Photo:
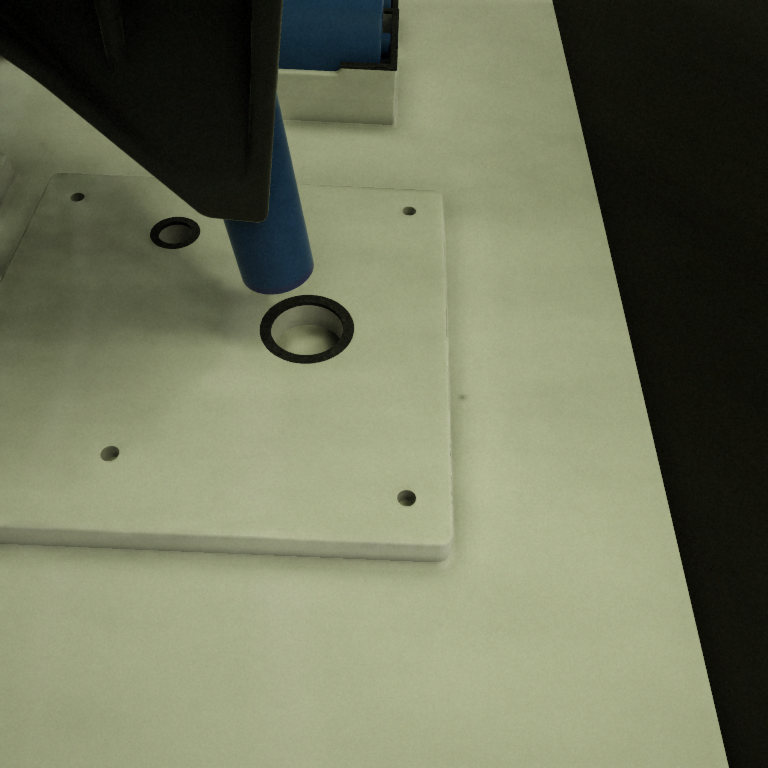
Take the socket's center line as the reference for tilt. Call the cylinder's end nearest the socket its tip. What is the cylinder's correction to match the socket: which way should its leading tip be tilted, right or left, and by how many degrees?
Left, 8 degrees
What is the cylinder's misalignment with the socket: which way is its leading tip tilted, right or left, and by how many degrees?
Right, 8 degrees
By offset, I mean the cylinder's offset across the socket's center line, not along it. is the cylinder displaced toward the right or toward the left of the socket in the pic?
toward the left
